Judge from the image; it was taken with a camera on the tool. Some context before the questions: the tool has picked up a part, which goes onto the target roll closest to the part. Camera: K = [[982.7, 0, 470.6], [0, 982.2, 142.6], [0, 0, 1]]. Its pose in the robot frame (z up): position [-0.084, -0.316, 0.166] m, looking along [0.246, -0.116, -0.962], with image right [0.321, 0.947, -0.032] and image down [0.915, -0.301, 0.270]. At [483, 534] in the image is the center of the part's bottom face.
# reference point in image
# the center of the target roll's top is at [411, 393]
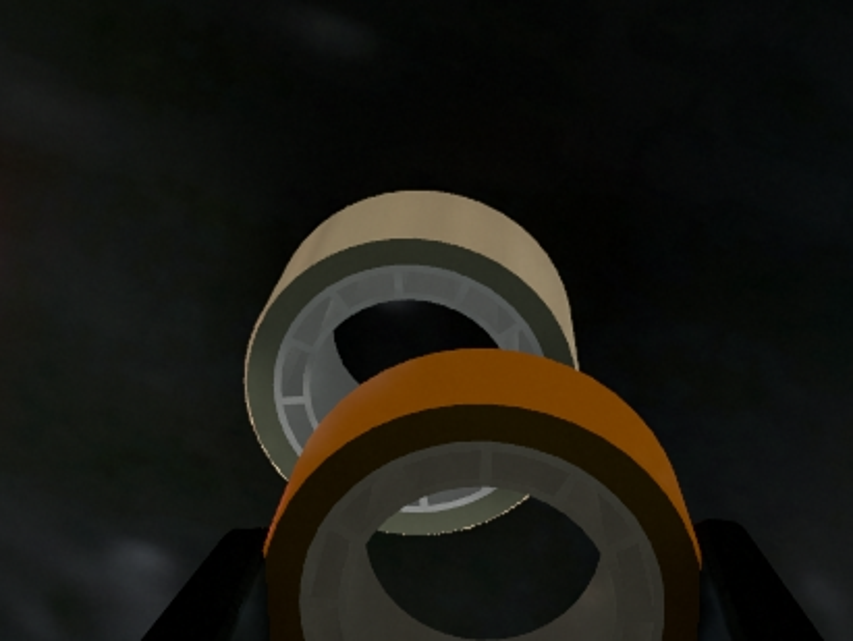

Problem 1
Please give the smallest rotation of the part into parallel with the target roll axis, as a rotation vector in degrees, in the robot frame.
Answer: [2, 4, 0]
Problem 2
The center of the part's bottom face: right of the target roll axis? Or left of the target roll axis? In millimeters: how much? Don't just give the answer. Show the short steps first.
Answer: Leading end at [483, 534], target roll at [411, 393]
Gap along the axis ≈ 19.6 mm
Pushed straight on, it lands at [486, 433]
Its miss has a component of 78.7 px right
Scale that way ≈ 8.0 px/mm
Offset = 78.7 / 8.0 = 9.8 mm
So: right, 9.8 mm
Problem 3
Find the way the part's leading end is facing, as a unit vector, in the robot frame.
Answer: [0.08, -0.03, -1.00]
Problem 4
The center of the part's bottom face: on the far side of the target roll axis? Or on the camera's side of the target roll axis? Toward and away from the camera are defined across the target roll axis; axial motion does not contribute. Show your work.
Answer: Leading end at [483, 534], target roll at [411, 393]
Gap along the axis ≈ 19.6 mm
Pushed straight on, it lands at [486, 433]
Its miss has a component of 32.1 px away from the camera
Scale that way ≈ 7.1 px/mm
Offset = 32.1 / 7.1 = 4.5 mm
So: far side
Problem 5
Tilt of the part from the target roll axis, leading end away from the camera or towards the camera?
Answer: away
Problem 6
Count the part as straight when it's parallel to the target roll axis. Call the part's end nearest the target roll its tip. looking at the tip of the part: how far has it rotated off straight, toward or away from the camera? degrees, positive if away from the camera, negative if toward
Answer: +5°
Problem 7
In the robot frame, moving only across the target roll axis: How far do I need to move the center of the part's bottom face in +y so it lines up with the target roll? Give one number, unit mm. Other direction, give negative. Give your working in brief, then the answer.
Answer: Move right ≈ -9.8 mm, along [0.41, 0.91, 0.00]
Move away from the camera ≈ -4.5 mm, along [0.91, -0.41, 0.00]
y: -9.8 × 0.91 + -4.5 × -0.41 = -7.1 mm
So: -7.1
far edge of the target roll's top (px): [398, 537]
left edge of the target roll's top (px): [242, 376]
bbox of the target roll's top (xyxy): [243, 234, 581, 537]
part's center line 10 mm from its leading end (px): [481, 595]
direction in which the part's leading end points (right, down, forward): [0.03, -0.19, 0.98]
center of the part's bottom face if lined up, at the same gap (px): [394, 488]
